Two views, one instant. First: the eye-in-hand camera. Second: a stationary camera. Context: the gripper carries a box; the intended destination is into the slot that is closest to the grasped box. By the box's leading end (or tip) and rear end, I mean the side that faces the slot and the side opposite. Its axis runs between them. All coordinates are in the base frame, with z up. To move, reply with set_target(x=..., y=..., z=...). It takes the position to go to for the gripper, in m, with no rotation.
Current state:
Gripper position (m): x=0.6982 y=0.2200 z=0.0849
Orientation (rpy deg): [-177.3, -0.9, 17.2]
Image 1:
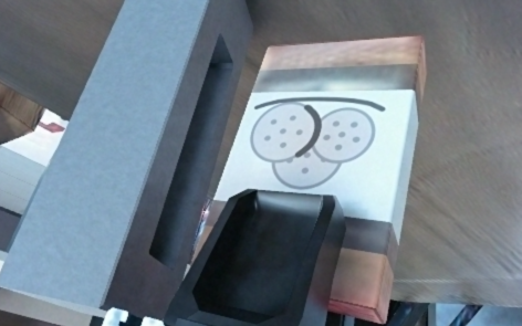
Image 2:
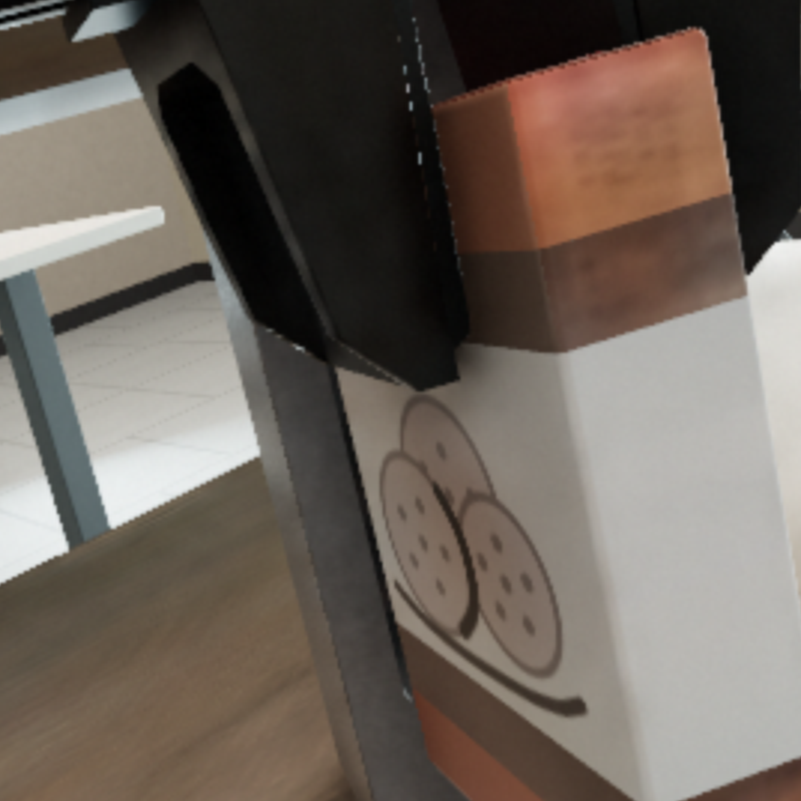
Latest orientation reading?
[-177.3, -0.9, 17.2]
